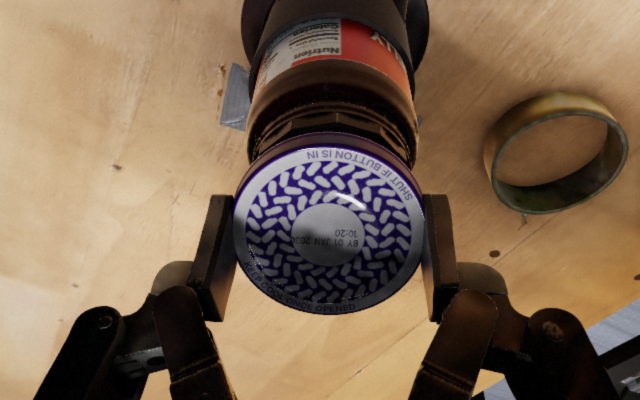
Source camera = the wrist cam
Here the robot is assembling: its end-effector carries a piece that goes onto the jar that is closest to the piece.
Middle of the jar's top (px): (330, 189)
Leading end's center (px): (328, 223)
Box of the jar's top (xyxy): [251, 123, 410, 243]
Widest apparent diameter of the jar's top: 158 px
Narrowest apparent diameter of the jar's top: 120 px
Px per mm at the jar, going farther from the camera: 2.0
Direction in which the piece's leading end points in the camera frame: [0.04, -0.45, 0.89]
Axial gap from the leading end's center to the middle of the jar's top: 18.3 mm
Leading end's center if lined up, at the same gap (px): (330, 225)
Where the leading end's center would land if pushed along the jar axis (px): (329, 188)
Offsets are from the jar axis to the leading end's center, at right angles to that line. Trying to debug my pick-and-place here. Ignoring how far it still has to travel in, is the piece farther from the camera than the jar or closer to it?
Closer
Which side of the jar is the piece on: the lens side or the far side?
the lens side
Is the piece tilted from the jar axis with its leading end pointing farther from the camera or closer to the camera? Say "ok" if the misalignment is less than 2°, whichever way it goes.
Farther
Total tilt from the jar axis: 15.8°
